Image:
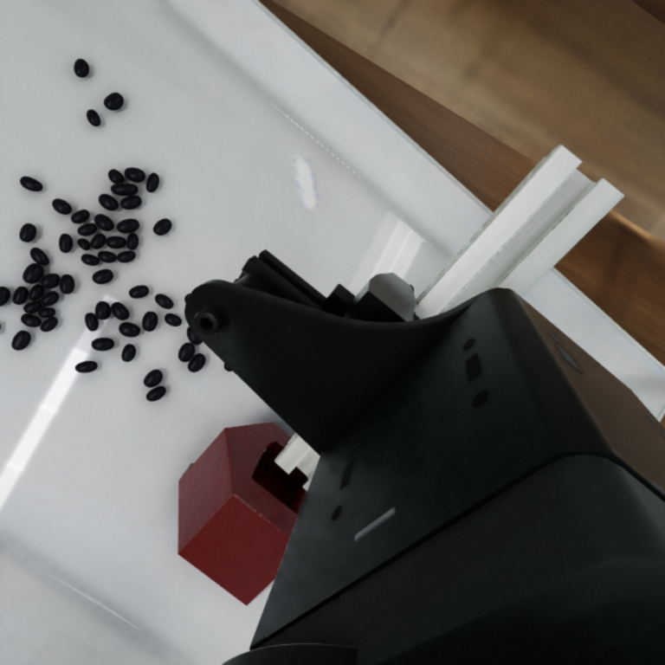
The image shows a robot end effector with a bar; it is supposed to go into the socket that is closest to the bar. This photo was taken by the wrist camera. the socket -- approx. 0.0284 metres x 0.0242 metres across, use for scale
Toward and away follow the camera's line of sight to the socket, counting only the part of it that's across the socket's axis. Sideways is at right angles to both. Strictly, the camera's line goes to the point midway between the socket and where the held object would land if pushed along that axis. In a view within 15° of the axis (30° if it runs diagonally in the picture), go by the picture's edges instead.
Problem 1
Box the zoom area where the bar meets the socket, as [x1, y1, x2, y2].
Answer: [190, 370, 380, 560]
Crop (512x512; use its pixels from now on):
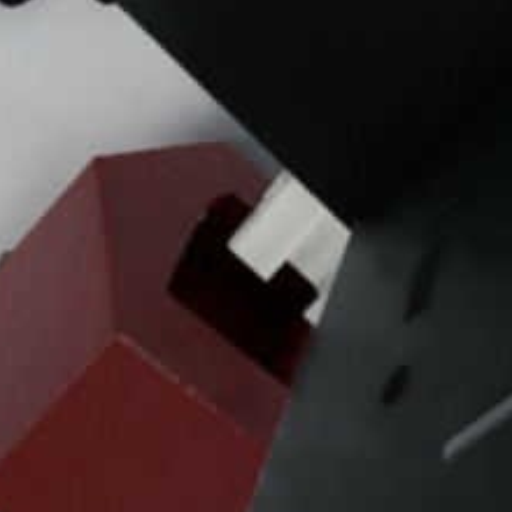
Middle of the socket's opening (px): x=259, y=283
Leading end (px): x=314, y=253
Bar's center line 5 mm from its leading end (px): x=336, y=230
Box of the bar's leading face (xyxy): [222, 162, 393, 361]
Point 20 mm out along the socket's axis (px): x=350, y=190
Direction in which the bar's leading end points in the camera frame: [-0.61, 0.73, 0.31]
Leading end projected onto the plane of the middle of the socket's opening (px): x=265, y=303
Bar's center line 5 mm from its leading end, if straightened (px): x=337, y=229
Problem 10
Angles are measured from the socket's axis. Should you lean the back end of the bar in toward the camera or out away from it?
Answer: away
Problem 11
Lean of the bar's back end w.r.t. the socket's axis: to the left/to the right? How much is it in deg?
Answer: Left, 0.8°
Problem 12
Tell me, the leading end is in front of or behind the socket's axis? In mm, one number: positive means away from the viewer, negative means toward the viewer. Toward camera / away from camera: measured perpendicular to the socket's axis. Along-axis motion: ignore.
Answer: -2.2
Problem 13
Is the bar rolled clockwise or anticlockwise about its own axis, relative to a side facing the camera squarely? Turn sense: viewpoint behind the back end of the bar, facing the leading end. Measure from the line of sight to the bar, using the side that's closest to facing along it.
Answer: Anticlockwise
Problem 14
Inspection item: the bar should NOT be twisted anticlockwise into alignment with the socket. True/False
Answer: False
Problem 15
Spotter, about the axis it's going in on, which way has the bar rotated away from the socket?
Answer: Clockwise
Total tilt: 5.3°
